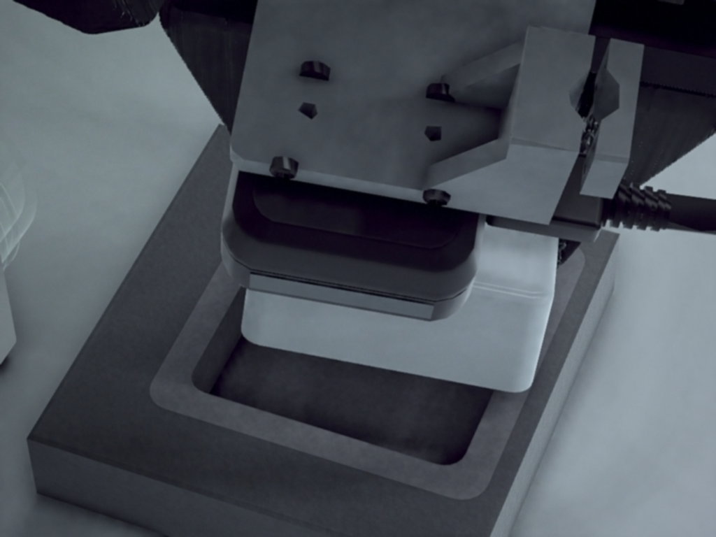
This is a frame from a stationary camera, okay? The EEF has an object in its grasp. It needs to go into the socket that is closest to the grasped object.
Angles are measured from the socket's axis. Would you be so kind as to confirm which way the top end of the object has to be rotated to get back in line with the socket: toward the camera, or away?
Toward
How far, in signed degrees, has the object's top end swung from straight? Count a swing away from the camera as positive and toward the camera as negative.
+10°
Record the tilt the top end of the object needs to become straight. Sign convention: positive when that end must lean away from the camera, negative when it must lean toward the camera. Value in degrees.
-10°
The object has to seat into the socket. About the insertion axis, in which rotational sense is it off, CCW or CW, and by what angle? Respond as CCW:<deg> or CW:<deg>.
CCW:14
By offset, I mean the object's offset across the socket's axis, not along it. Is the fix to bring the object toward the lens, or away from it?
Toward the lens, 4.2 mm.
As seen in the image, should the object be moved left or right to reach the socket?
Left
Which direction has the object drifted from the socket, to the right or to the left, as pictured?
It has drifted to the right.
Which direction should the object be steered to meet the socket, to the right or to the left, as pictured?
It should be steered to the left.
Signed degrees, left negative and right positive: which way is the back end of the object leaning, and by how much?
+8°
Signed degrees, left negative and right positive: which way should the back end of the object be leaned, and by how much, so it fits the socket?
-8°
